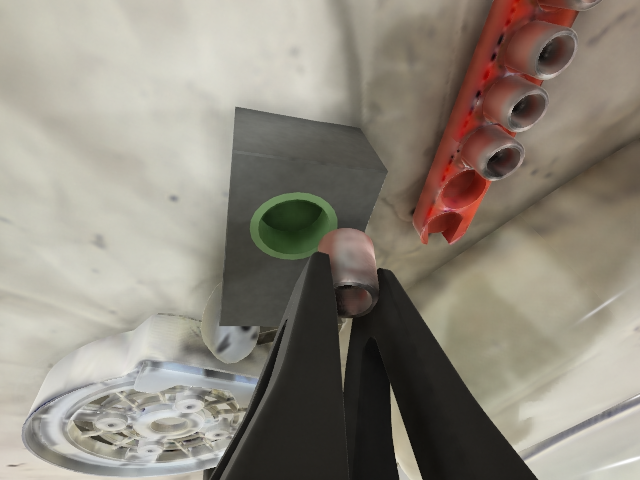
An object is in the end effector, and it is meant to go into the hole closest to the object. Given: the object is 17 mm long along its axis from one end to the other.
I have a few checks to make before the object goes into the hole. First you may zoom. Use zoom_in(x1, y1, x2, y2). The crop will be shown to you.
zoom_in(210, 130, 480, 400)
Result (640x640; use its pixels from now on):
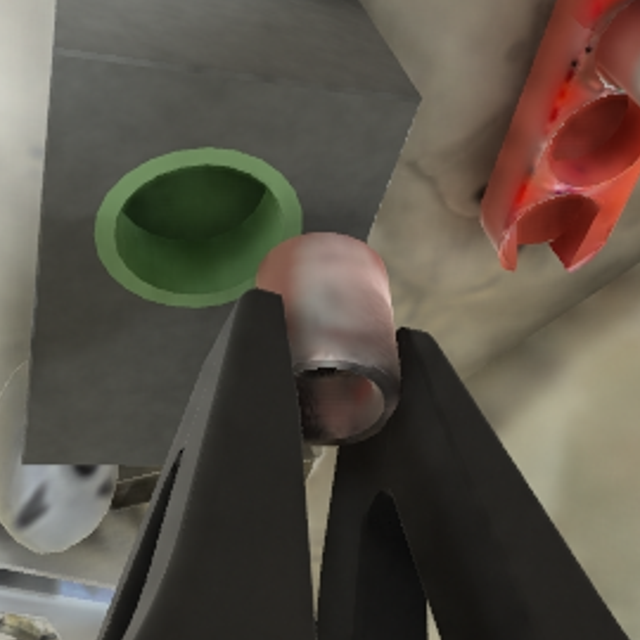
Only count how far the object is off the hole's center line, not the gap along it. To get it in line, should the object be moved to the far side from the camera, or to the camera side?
To the camera side, 5.2 mm.
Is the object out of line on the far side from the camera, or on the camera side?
On the far side from the camera, 5.2 mm.
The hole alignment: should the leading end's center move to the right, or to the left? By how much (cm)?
1.12 cm left
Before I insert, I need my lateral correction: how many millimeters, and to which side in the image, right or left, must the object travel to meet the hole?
11.2 mm, left
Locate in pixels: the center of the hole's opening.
(200,233)
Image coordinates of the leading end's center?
(321,282)
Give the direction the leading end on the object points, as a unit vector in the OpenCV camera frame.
[0.01, -0.65, 0.76]
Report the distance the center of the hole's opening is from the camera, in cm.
8.7 cm
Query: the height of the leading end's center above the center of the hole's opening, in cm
0.67
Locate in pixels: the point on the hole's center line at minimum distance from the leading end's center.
(207,273)
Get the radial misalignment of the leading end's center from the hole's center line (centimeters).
1.24
